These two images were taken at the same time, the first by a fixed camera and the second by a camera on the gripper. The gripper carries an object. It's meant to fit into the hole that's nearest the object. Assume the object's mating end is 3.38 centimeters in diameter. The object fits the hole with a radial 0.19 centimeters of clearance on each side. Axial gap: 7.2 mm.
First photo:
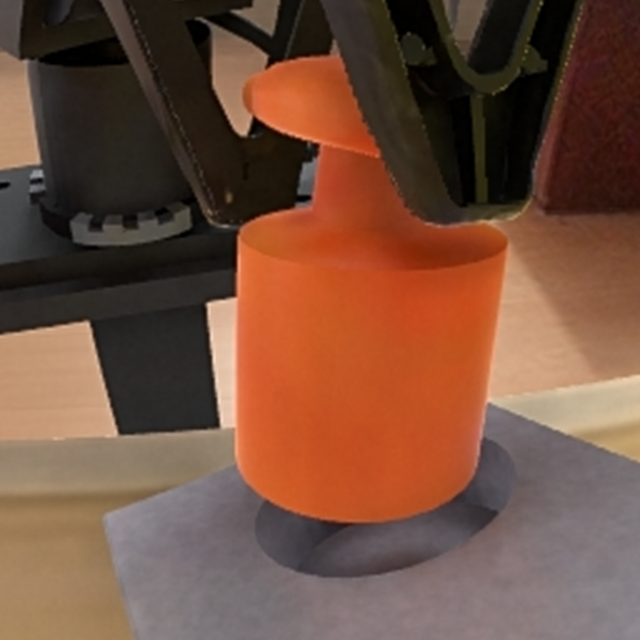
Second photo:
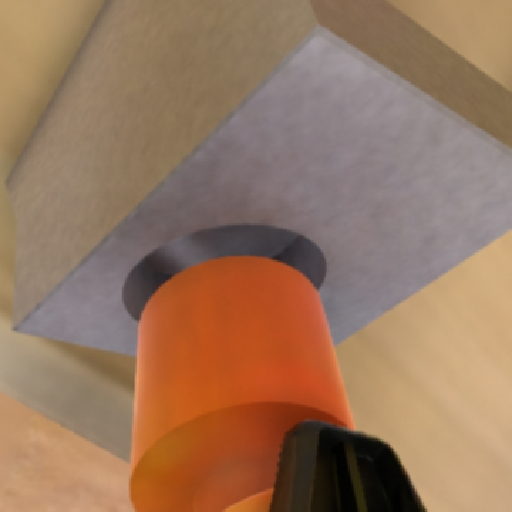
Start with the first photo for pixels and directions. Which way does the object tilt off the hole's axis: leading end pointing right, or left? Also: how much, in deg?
Left, 14 degrees

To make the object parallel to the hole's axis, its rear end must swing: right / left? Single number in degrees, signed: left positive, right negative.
14
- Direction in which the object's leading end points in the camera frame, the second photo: [-0.15, -0.54, 0.83]
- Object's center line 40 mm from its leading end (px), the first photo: (363, 154)
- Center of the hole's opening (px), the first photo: (383, 493)
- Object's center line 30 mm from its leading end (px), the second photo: (258, 480)
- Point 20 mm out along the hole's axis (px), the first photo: (347, 364)

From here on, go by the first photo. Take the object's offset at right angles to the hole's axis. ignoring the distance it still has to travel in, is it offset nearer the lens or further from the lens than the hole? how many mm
further from the lens, 1.2 mm

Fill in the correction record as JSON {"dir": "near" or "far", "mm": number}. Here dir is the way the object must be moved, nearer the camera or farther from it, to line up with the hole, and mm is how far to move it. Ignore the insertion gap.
{"dir": "near", "mm": 1.2}
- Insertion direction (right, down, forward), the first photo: [0.22, 0.96, 0.19]
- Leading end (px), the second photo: (232, 327)

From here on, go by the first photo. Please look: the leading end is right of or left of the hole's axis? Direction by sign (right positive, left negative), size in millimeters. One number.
-1.8
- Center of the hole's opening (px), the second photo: (226, 286)
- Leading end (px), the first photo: (357, 449)
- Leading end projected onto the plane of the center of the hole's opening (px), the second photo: (225, 293)
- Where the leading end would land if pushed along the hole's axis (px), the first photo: (369, 492)

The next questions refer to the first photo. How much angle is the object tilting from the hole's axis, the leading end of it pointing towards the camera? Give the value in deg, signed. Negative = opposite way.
-7

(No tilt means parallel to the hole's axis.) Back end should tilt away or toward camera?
away
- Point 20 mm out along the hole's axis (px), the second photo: (245, 390)

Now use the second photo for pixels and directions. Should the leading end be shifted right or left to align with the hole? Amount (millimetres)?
Right, 0.4 mm
